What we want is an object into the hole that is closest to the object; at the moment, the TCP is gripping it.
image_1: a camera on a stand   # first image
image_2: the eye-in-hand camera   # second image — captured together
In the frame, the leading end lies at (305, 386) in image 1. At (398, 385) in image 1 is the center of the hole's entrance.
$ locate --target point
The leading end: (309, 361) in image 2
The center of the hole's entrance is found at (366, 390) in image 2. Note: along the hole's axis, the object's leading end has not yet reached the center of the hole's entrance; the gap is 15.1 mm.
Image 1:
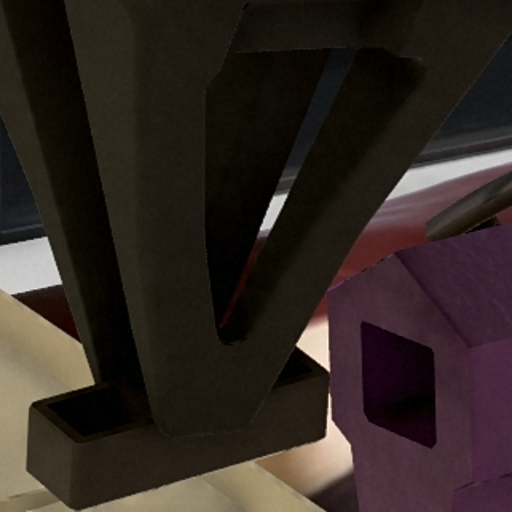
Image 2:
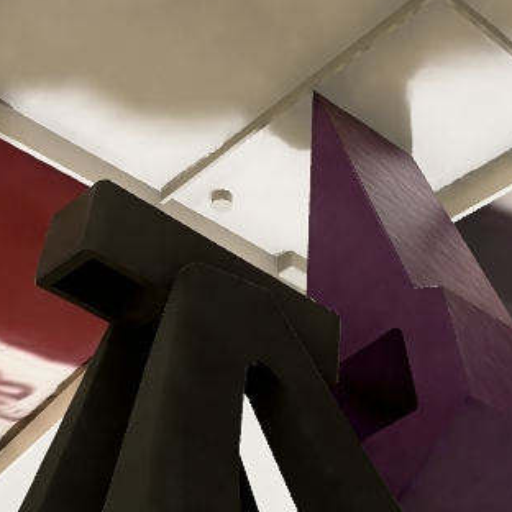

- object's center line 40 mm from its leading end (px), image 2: (91, 241)
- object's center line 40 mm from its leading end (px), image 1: (72, 453)
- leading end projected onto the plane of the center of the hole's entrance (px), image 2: (379, 397)
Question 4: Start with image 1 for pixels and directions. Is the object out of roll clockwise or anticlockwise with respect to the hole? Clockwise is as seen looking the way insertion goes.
clockwise
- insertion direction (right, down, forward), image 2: [0.79, 0.45, 0.41]
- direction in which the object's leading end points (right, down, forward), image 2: [0.78, 0.48, 0.40]
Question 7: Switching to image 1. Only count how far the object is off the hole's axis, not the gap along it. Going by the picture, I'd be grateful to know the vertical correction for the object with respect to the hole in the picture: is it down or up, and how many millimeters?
Down, 3.2 mm
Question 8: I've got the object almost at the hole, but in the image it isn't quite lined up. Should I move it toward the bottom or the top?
bottom
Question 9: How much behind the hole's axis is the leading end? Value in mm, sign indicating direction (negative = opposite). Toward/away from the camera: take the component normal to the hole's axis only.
1.1
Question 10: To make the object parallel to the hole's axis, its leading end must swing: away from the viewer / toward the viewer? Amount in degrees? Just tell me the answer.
away, 1°
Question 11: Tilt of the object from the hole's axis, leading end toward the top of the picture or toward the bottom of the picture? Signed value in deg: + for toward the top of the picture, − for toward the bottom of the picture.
1
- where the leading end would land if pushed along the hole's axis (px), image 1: (388, 364)
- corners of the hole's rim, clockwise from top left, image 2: (321, 375), (400, 323), (419, 407), (332, 458)
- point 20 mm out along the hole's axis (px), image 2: (273, 343)
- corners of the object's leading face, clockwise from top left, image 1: (280, 331), (335, 373), (329, 442), (275, 399)
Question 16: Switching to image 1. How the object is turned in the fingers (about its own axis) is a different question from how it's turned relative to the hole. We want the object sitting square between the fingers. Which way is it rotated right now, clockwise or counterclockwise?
Right now it's rotated clockwise, by 8°.
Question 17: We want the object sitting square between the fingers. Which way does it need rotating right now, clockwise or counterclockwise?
It needs rotating counterclockwise, by 8°.
